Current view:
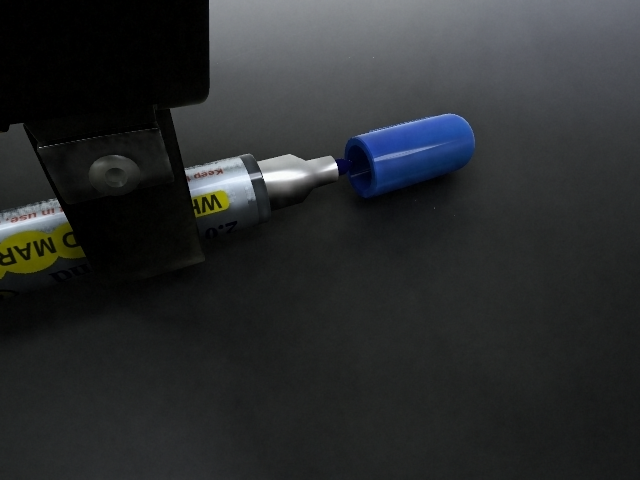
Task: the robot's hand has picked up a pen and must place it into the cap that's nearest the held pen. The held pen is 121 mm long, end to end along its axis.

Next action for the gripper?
It's lined up and straight, so slide it straight in.
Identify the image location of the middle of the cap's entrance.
(359, 168)
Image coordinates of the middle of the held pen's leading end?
(352, 163)
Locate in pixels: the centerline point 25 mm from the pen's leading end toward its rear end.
(267, 185)
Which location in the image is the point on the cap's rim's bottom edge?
(364, 191)
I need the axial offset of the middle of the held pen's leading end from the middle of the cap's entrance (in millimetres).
2 mm
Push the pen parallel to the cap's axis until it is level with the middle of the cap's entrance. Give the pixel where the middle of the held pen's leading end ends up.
(358, 161)
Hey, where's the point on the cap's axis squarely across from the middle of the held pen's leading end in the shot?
(352, 170)
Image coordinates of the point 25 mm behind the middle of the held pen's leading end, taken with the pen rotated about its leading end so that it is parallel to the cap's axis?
(267, 187)
